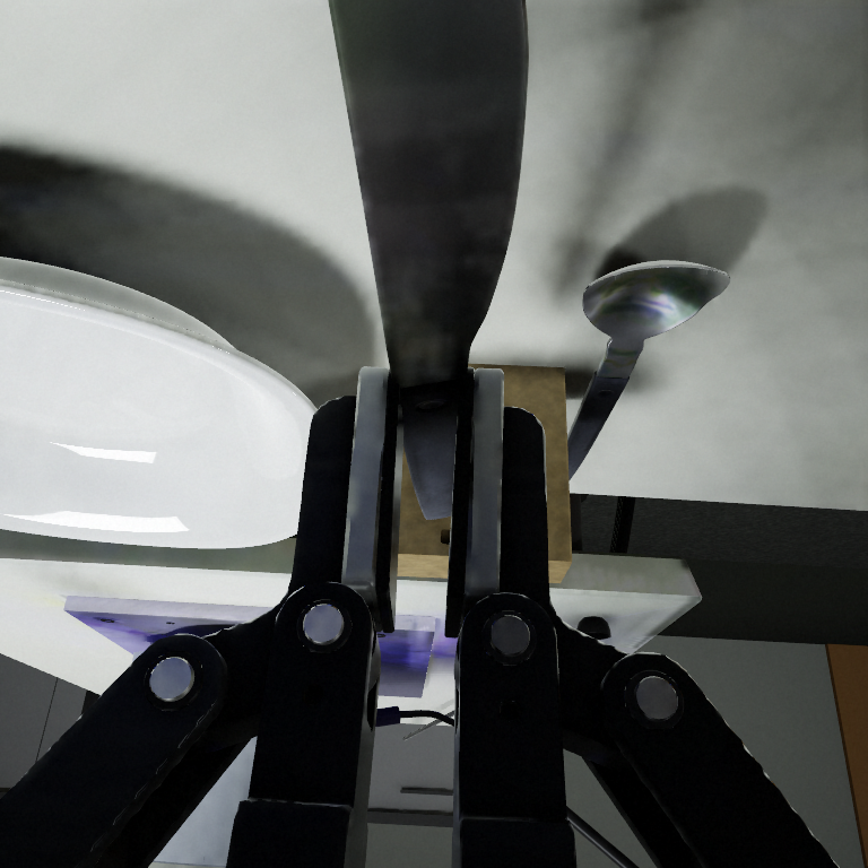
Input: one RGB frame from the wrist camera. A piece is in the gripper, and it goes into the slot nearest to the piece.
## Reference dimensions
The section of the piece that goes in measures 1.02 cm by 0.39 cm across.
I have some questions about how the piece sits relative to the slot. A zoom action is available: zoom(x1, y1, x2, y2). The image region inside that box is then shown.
zoom(370, 420, 540, 590)
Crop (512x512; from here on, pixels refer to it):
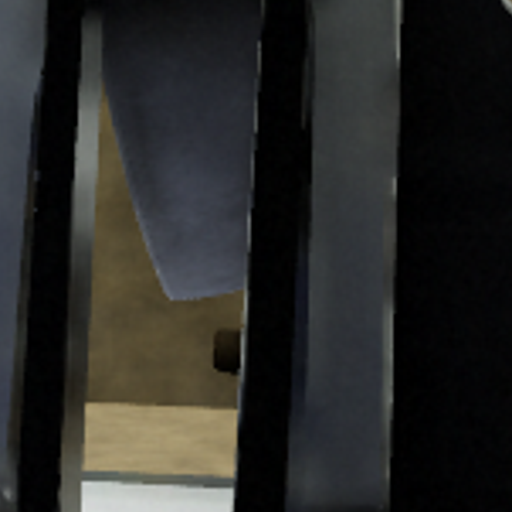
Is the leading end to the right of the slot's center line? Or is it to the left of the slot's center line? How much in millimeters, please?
left, 6.7 mm
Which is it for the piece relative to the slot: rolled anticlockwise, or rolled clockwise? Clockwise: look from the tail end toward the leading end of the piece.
anticlockwise
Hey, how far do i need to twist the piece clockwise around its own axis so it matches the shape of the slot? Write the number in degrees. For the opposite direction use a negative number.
12
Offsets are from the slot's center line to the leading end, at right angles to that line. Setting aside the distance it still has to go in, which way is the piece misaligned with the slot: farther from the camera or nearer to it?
Nearer
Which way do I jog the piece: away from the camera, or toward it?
away
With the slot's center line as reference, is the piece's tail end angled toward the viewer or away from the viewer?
toward
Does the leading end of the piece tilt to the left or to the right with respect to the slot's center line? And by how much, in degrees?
right, 1°
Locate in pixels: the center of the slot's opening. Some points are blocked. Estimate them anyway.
(266, 354)
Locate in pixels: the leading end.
(209, 280)
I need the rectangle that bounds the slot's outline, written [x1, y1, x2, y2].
[212, 328, 319, 378]
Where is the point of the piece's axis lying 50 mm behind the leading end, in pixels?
(201, 166)
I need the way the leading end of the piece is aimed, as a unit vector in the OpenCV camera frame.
[0.02, 0.28, 0.96]
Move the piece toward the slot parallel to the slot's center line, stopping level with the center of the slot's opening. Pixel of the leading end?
(204, 369)
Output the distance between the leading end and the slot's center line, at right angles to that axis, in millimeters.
7.1 mm
